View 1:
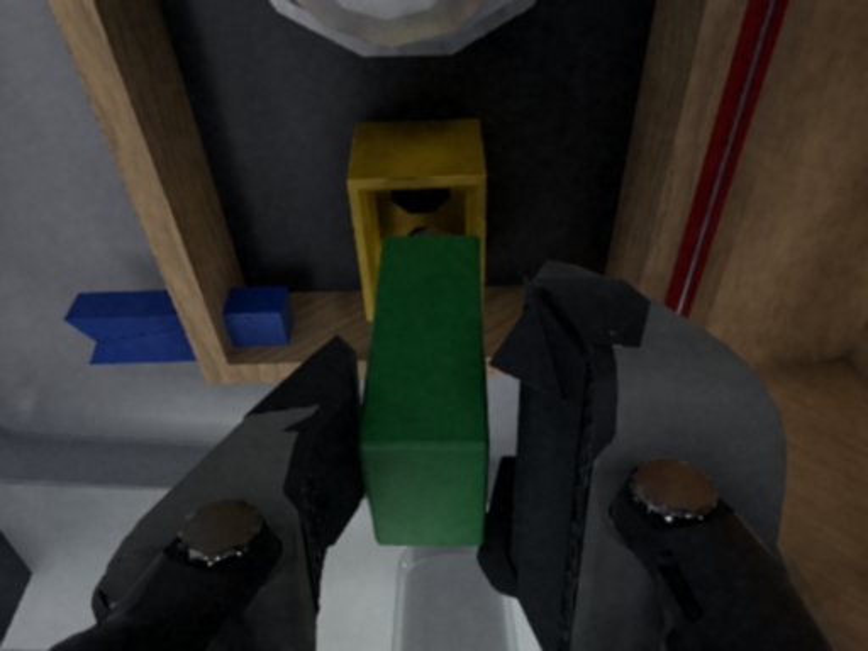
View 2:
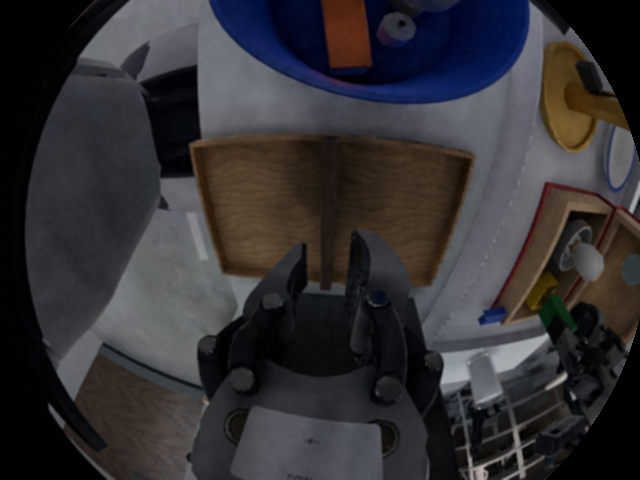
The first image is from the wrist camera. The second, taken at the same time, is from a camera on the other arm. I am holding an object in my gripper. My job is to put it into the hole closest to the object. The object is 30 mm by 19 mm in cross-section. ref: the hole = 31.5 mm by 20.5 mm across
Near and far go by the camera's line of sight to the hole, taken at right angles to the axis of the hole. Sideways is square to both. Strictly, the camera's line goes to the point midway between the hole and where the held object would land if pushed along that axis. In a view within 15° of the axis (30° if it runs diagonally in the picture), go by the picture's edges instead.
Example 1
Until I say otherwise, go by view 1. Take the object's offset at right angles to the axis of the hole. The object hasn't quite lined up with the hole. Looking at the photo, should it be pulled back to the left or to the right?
It should be pulled back to the left.
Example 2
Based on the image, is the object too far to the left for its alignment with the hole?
No
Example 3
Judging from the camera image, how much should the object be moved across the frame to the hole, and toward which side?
2.6 mm toward the left
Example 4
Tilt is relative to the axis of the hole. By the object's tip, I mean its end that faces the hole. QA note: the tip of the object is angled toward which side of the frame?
Right
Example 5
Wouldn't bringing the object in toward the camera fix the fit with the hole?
Yes
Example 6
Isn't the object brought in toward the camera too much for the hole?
No
